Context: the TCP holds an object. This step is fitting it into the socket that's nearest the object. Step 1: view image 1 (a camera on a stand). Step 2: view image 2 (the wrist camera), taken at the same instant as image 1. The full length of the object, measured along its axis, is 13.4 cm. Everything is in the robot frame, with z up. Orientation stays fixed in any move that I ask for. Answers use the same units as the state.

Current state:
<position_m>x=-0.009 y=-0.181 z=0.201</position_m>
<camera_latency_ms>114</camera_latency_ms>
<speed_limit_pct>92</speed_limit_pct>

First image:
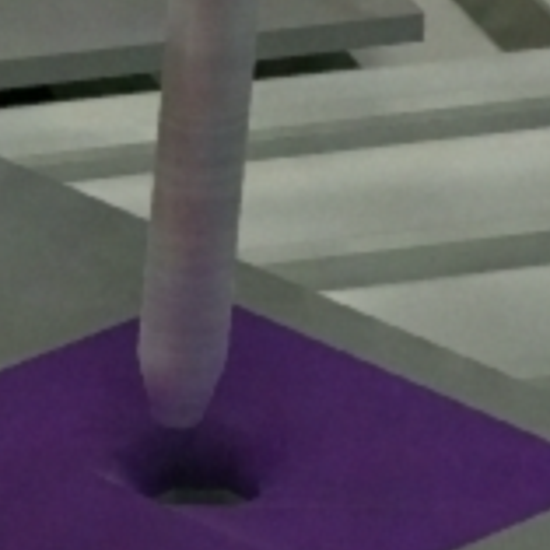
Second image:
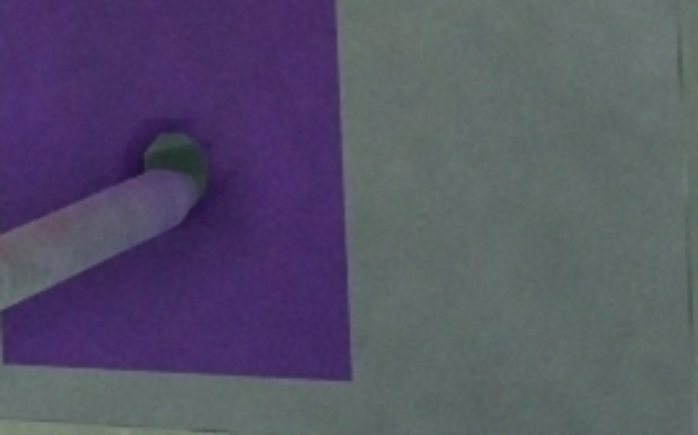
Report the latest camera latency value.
114 ms
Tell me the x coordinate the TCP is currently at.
-0.009 m
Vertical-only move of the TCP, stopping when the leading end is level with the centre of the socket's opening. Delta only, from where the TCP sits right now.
x=0.000 y=0.000 z=-0.002
